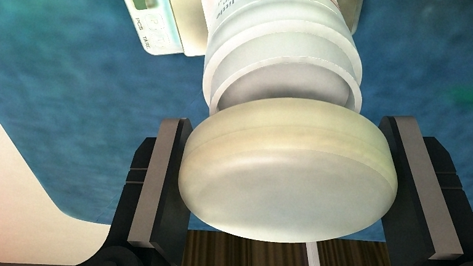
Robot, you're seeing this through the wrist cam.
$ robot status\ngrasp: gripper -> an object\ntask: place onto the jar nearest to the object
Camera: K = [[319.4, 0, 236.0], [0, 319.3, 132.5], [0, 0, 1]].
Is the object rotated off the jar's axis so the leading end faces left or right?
Right
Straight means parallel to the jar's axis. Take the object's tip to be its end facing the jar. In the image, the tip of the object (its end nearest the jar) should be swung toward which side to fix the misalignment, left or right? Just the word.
left
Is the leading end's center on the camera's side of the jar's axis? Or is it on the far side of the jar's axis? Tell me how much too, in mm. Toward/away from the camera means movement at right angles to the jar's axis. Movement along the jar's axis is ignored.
5 mm to the far side
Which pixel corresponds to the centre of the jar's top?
(284, 116)
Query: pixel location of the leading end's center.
(282, 164)
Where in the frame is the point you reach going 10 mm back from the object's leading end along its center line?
(282, 197)
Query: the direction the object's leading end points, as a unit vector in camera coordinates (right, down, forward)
[0.08, -0.80, 0.60]
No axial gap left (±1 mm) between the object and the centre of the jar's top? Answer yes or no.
No
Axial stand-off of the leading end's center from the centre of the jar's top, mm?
14 mm
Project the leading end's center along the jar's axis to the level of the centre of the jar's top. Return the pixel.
(278, 126)
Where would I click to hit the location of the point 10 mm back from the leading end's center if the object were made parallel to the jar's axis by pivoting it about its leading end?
(285, 196)
